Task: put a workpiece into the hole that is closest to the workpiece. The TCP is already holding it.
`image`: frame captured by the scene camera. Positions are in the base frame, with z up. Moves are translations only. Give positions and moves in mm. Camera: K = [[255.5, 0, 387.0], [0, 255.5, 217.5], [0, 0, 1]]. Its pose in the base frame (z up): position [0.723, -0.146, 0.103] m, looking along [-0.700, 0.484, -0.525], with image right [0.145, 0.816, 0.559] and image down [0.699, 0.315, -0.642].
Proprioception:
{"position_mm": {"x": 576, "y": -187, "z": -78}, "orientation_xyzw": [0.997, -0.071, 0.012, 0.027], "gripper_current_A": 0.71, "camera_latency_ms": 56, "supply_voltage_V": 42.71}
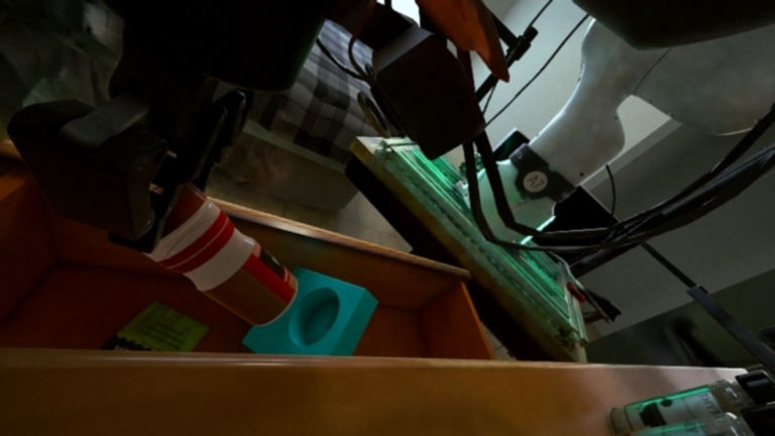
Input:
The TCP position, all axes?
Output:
{"x": 576, "y": -187, "z": -78}

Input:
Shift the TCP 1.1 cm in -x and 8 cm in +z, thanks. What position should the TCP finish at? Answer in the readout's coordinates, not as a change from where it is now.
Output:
{"x": 565, "y": -187, "z": 2}
